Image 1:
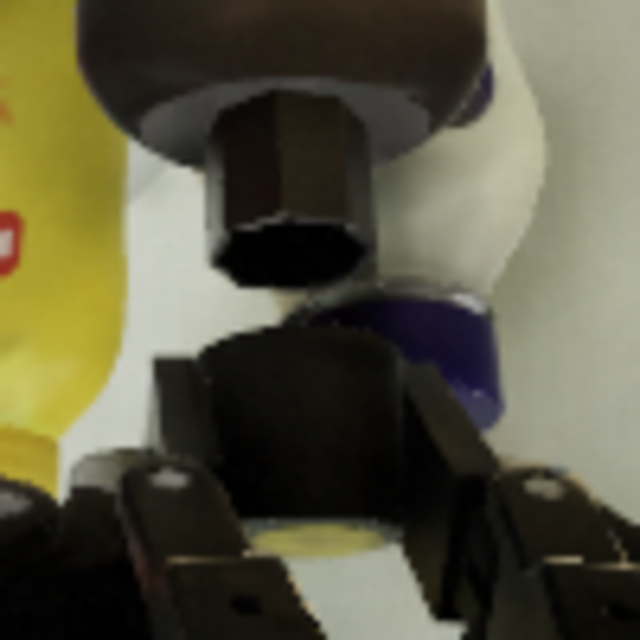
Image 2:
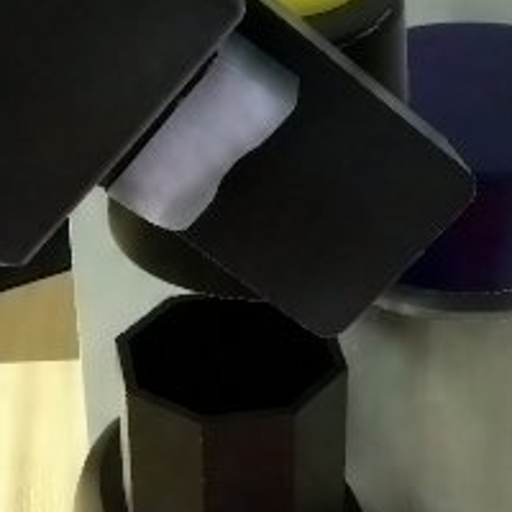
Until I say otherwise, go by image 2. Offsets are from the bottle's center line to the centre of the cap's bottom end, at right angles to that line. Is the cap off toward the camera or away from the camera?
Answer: away from the camera
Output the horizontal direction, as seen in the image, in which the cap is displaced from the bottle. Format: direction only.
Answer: right
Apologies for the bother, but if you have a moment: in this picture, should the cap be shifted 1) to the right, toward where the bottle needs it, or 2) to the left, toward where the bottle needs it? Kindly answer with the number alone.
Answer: 2
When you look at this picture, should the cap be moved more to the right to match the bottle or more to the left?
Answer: left
